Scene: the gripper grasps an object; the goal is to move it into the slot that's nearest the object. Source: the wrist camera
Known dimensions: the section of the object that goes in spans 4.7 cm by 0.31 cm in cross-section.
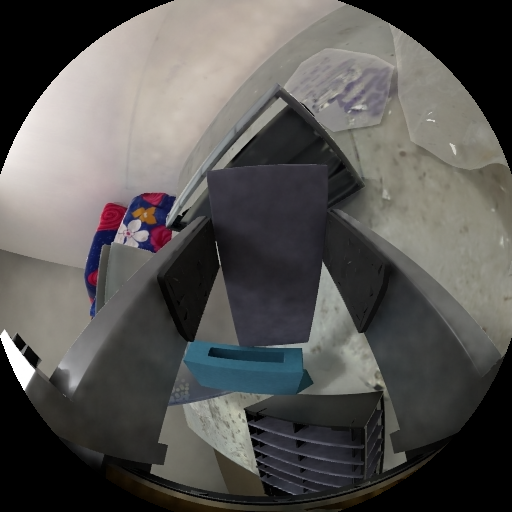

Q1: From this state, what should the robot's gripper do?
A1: Turn the object 6° clockwise, as seen from its back end. Shift the object 19.4 mm left and 5.4 mm towards the camera. Then guide it straight in.

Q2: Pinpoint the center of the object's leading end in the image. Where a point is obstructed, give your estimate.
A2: (274, 344)

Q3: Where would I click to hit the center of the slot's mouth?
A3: (245, 355)

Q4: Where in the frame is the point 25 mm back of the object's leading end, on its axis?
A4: (273, 321)

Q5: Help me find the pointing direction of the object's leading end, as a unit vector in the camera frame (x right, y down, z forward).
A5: [0.07, 0.87, 0.49]

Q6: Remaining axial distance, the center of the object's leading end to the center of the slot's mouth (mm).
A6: 3.3 mm

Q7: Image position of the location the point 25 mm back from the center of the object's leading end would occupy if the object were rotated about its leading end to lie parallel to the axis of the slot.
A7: (274, 320)

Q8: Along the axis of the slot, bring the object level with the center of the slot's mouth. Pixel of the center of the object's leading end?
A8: (273, 347)
